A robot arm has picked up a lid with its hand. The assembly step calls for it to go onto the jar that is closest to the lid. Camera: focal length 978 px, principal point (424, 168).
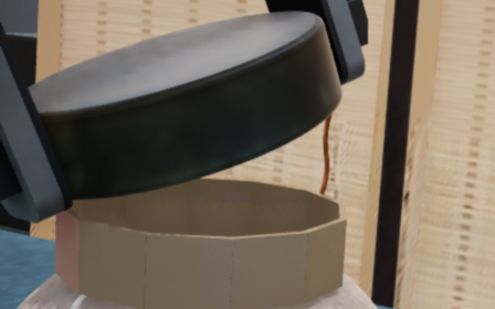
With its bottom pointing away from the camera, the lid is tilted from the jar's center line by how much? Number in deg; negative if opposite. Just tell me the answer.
7

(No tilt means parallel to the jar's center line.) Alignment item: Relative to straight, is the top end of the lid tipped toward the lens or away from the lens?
The top end is tipped 7° toward the lens.

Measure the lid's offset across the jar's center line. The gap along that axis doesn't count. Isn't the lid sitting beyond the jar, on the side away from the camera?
Yes

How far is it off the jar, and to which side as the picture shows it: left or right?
3.5 mm to the left

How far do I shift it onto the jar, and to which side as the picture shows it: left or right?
3.5 mm to the right

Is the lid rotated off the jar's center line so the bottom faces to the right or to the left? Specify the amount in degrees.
Right, 19°
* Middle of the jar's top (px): (208, 203)
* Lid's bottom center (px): (193, 135)
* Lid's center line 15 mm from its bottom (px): (171, 68)
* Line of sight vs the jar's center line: 78°
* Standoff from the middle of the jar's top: 13.2 mm
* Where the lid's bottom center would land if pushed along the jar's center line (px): (191, 196)
